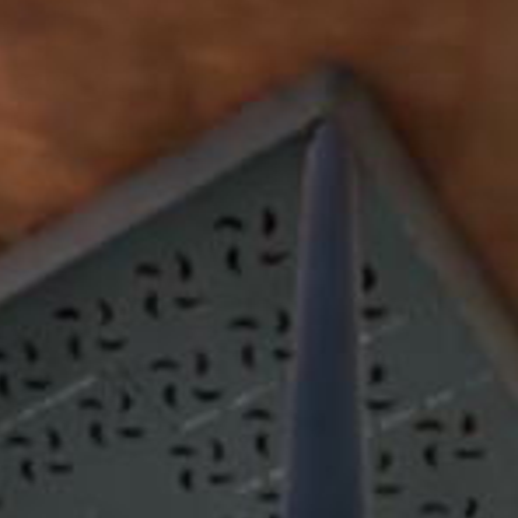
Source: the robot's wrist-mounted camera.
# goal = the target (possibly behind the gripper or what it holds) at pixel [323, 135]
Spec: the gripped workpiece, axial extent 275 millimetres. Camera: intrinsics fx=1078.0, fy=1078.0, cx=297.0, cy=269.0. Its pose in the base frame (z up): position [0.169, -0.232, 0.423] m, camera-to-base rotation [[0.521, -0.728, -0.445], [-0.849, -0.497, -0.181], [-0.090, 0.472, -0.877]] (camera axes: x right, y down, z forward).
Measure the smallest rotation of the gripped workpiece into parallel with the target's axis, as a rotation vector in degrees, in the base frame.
[-1, -4, 0]
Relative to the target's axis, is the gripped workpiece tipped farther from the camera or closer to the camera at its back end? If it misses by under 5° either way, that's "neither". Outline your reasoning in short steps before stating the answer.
If it were straight, the gripped workpiece would be seen about 21° from end-on
It's seen about 18° from end-on
Its back end leans 21 - 18 = 3° closer to the camera, so its leading end points farther from the camera
So: neither
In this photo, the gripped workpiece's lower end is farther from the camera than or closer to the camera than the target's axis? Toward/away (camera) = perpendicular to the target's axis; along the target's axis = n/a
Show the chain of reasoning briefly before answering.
Leading end at (331,136), target at (323,135)
Gap along the axis ≈ 4.5 mm
Pushed straight in, it lands at (332,131)
Its miss has a component of 5.5 px closer to the camera
Scale that way ≈ 2.61 px/mm
Offset = 5.5 / 2.61 = 2.1 mm
So: Closer
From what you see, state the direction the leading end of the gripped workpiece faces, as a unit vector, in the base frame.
[-0.07, 0.02, -1.00]
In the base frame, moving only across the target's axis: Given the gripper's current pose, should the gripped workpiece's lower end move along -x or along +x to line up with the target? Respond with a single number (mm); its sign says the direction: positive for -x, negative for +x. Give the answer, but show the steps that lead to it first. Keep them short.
Move right ≈ -2.8 mm, along [0.39, -0.92, 0.00]
Move farther from the camera ≈ 2.1 mm, along [-0.92, -0.39, 0.00]
x: -2.8 × 0.39 + 2.1 × -0.92 = -3.0 mm
So: 3.0
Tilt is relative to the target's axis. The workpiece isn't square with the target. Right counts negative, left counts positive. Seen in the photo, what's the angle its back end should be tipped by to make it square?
3°
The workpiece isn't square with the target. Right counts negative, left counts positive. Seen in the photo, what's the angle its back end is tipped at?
-3°
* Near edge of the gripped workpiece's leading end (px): (334,119)
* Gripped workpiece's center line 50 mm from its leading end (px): (330,187)
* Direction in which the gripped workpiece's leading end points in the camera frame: [0.03, -0.43, 0.90]
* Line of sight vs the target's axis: 22°
